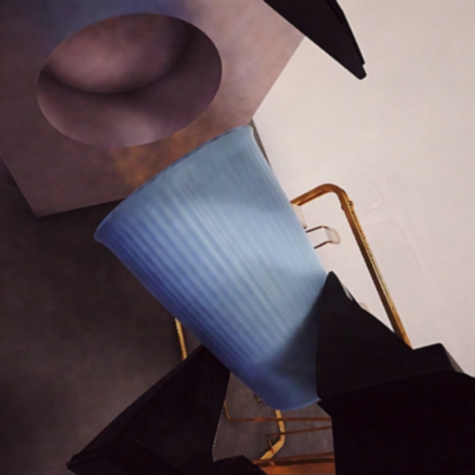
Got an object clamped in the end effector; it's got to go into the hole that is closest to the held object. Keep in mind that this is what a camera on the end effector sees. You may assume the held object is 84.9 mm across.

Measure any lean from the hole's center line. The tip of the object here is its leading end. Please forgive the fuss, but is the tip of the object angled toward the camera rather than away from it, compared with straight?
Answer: Yes
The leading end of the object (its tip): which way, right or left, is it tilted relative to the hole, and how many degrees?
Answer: Left, 15°
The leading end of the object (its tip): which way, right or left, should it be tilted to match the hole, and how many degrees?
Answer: Right, 15°
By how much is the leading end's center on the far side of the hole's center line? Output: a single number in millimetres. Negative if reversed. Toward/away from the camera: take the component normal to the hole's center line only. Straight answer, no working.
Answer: -0.1
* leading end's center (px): [175, 183]
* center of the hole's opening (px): [139, 96]
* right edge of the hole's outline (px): [222, 70]
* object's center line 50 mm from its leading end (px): [239, 269]
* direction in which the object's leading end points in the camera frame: [-0.58, -0.80, -0.11]
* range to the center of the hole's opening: 16.9 cm
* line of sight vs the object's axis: 82 degrees
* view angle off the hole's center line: 53 degrees
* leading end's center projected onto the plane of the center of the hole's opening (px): [141, 95]
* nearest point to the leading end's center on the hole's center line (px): [174, 184]
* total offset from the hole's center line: 0.9 mm
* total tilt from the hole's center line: 20 degrees
